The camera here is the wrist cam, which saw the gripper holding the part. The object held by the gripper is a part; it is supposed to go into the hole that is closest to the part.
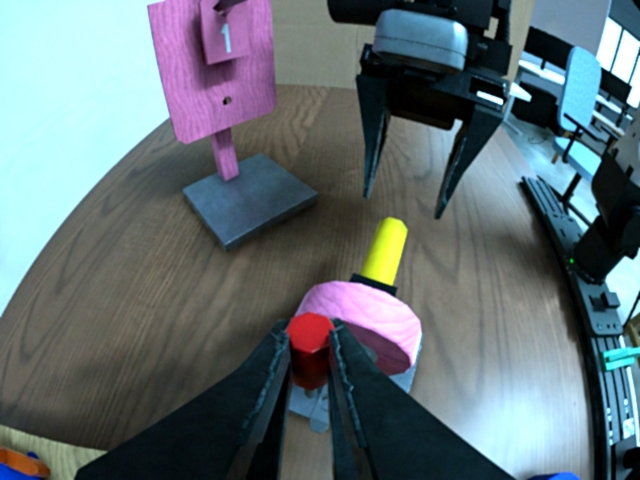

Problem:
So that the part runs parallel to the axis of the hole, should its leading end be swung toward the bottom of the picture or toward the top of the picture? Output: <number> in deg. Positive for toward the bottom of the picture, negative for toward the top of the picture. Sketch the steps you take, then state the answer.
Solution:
Leading end at [310, 396]
50 mm back along its center line: [310, 342]
If it were straight, that would be at [308, 369]
The difference has a component of 27.6 px toward the top of the picture
At about 2.95 px/mm, that's 27.6 / 2.95 = 9.4 mm
Its back end leans asin(9.4 / 50) = 11° that way, so its leading end points toward the bottom of the picture
Answer: -11
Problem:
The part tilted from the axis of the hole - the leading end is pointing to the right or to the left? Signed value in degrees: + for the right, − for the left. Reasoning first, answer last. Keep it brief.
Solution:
Leading end at [310, 396]
50 mm back along its center line: [310, 342]
If it were straight, that would be at [308, 369]
The difference has a component of 1.5 px to the right
At about 3.2 px/mm, that's 1.5 / 3.2 = 0.5 mm
Its back end leans asin(0.5 / 50) = 1° that way, so its leading end points to the left
Answer: -1
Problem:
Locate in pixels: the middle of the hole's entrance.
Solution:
[328, 402]
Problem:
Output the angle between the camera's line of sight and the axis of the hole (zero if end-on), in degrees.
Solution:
9°
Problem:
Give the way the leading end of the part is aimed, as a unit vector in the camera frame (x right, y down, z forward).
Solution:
[-0.03, 0.79, 0.61]
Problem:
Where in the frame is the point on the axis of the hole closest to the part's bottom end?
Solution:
[329, 400]
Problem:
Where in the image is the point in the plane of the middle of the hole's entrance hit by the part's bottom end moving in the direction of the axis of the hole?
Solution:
[310, 399]
